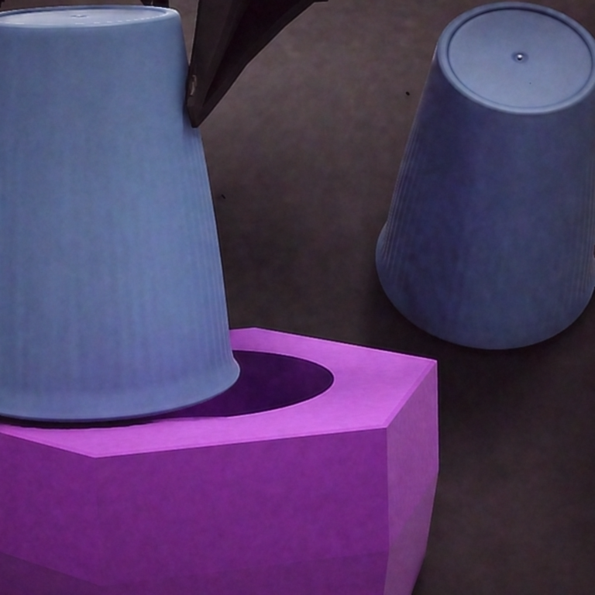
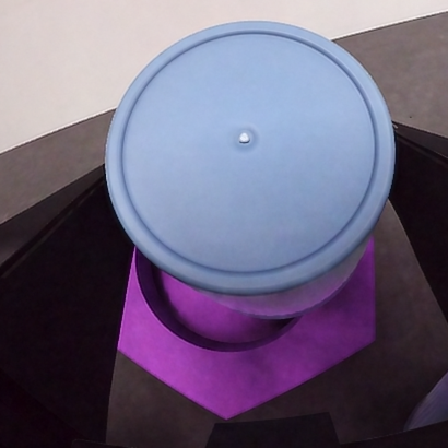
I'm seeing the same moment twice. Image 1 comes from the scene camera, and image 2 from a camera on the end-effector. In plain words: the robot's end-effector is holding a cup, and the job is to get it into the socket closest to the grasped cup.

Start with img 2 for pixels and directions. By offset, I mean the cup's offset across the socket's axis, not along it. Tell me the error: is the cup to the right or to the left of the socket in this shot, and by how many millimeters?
To the right, 22.5 millimeters

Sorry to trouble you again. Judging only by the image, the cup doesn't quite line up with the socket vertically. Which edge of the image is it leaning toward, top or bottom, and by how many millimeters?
Top, 15.1 mm

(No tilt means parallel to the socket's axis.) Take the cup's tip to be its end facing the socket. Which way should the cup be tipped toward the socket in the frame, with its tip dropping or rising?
rising

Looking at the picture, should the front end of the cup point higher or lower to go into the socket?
higher
